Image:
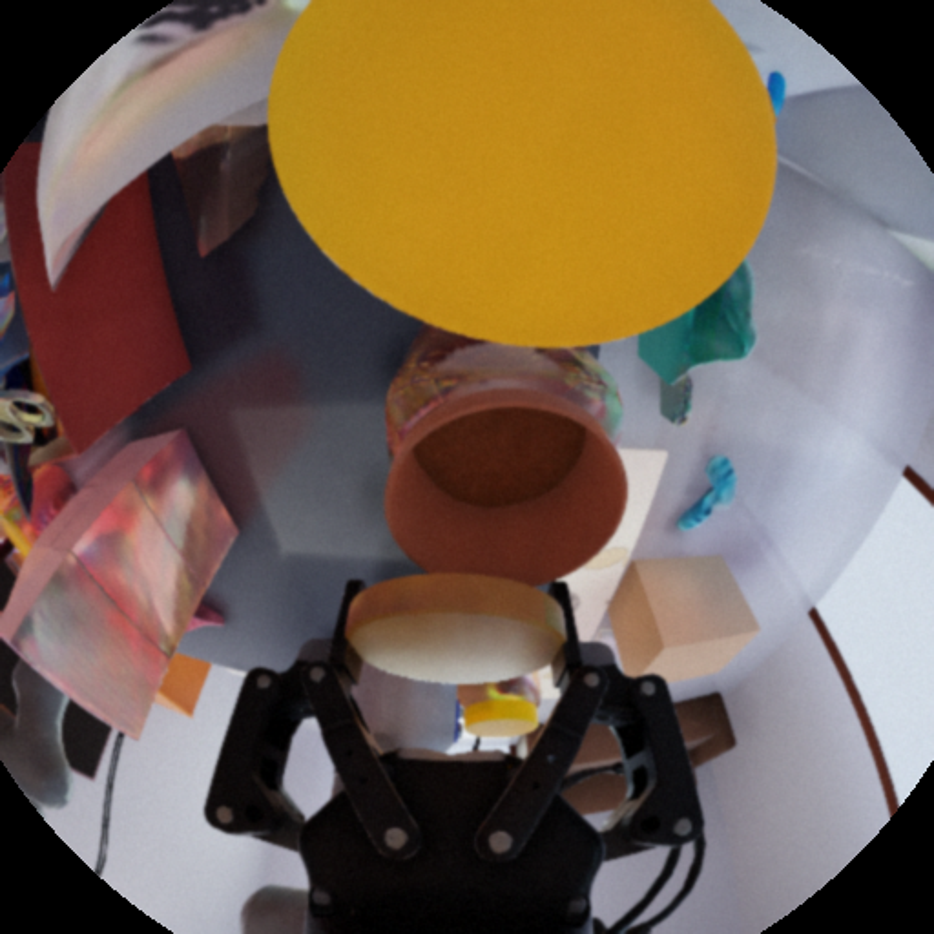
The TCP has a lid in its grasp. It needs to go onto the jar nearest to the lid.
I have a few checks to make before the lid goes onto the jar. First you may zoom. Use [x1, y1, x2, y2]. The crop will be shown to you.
[200, 240, 760, 800]
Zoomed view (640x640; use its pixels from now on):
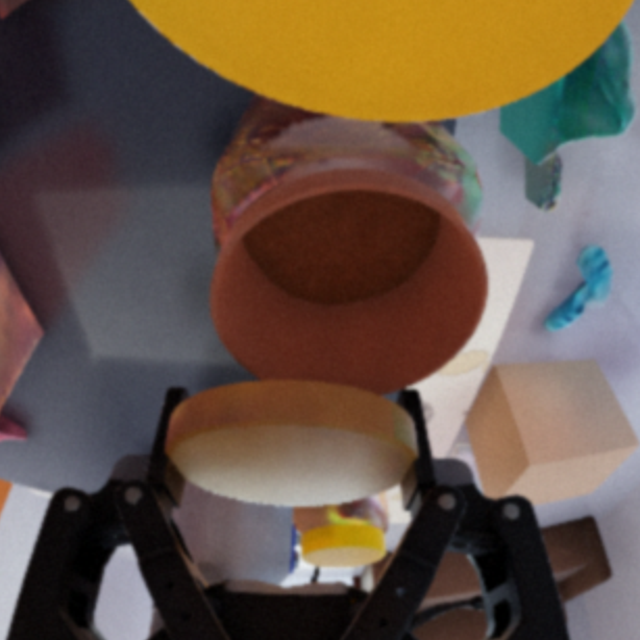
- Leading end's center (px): (292,442)
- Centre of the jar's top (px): (351,314)
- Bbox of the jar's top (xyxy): [209, 182, 488, 400]
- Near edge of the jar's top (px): (356,182)
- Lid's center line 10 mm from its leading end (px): (291,470)
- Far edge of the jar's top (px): (346,400)
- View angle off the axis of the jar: 42.0°
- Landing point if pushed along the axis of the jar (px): (292,419)
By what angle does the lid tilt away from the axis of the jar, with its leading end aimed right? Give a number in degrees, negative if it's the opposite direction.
0.4
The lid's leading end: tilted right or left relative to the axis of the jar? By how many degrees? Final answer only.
Right, 0.4°
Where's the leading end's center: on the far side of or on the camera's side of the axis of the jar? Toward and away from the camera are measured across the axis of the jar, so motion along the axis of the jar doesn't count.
Far side
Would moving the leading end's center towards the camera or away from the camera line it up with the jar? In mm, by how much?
Towards, 47.4 mm
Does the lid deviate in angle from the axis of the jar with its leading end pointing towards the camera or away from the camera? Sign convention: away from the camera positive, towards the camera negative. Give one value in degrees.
-8.1
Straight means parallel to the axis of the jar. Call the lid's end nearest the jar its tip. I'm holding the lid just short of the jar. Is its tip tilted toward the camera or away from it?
Toward the camera.
